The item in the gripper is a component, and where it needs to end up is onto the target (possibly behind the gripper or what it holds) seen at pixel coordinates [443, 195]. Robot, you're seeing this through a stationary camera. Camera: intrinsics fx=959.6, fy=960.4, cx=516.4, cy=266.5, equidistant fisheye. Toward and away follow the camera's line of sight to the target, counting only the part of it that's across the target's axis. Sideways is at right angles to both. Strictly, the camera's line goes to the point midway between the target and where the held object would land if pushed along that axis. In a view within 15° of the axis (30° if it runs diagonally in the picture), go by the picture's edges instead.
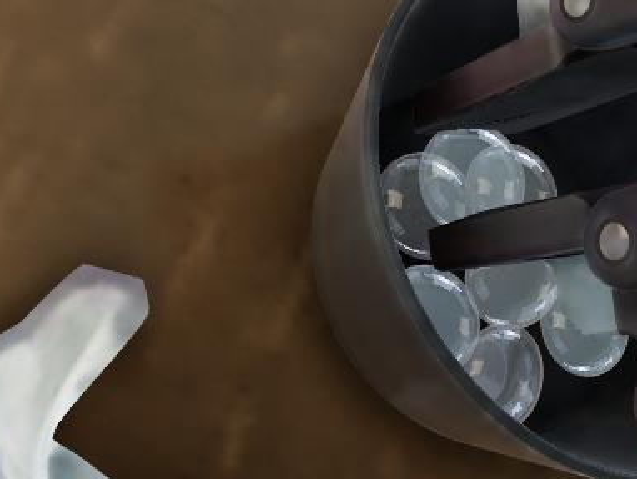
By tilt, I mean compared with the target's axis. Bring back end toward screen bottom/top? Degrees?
Toward screen top, 7°

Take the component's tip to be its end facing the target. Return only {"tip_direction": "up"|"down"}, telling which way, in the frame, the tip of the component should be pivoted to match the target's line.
{"tip_direction": "down"}

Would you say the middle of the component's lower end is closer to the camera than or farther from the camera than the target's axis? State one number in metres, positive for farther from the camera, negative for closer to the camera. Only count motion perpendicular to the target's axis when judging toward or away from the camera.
0.0006

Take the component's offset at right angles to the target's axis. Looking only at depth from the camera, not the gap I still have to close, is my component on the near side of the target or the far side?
It's on the far side.

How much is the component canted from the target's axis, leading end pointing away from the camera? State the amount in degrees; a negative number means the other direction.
4

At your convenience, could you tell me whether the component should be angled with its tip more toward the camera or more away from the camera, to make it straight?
Toward
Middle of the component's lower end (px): (461, 183)
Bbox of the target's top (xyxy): [413, 164, 471, 228]
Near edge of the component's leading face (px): (421, 206)
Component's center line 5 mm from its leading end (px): (478, 177)
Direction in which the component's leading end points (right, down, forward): [-0.59, 0.11, 0.80]
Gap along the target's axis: 0.0053 m
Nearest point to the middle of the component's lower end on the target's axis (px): (459, 186)
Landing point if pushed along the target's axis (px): (444, 193)
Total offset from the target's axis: 0.0006 m
